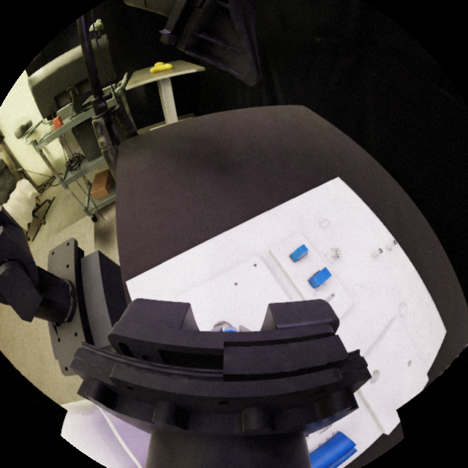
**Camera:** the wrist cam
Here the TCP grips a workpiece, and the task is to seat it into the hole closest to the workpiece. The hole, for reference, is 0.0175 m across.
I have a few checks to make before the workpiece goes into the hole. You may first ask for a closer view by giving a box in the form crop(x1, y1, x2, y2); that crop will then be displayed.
crop(170, 290, 270, 390)
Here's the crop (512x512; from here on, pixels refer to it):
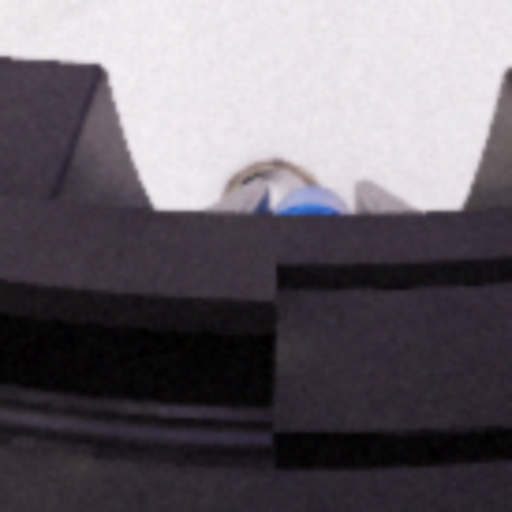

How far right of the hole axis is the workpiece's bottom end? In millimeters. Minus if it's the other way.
+7.6

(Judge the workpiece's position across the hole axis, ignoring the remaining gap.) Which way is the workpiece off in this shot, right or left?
It's off to the right.

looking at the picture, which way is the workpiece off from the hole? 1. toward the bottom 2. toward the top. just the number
1

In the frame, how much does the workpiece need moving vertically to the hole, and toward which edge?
2.3 mm, toward the top edge
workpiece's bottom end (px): (312, 225)
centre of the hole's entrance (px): (272, 212)
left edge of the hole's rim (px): (227, 211)
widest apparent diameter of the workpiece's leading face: 83 px
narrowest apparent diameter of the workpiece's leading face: 79 px
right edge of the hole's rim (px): (318, 213)
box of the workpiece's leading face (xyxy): [270, 185, 353, 264]
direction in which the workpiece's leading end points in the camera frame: [-0.01, 0.43, 0.90]
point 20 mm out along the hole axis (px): (267, 213)
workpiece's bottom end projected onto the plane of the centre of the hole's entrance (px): (312, 224)
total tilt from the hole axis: 5 degrees
